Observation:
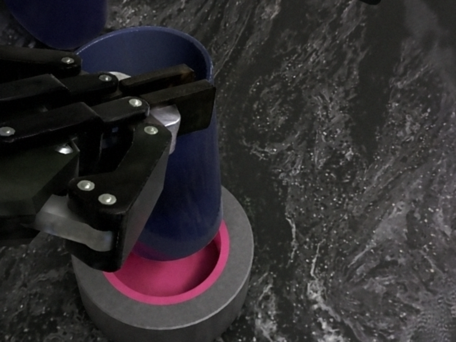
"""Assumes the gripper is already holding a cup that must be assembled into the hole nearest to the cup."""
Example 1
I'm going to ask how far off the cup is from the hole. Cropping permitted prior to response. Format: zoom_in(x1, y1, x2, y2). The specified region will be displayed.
zoom_in(50, 110, 280, 340)
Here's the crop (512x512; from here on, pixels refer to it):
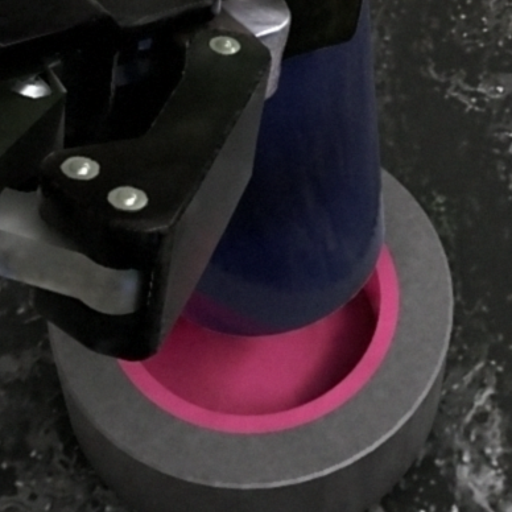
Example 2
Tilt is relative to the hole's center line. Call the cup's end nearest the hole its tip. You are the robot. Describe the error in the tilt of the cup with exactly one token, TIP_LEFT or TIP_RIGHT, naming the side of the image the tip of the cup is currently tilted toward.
TIP_RIGHT
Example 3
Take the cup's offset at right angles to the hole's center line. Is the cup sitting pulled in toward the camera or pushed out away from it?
Pushed out away from the camera, 9.3 mm.
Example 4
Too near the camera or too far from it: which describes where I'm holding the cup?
Too far from it.
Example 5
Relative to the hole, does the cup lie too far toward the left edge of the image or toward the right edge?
It lies too far toward the right edge.
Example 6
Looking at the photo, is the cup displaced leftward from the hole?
No
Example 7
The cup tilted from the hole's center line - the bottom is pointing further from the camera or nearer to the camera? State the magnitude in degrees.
11° nearer
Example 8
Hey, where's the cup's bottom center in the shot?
[268, 244]
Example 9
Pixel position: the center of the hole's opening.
[251, 295]
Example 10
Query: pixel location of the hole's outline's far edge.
[248, 184]
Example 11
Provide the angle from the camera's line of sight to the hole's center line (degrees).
27
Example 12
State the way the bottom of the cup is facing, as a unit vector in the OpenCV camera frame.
[0.12, 0.67, 0.73]
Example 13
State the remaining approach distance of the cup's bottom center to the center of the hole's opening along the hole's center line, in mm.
9.9 mm
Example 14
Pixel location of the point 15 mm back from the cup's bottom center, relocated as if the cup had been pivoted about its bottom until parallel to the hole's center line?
[267, 215]
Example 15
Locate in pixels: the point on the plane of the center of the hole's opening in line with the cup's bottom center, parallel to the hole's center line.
[268, 262]
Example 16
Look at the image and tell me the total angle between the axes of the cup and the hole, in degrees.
14
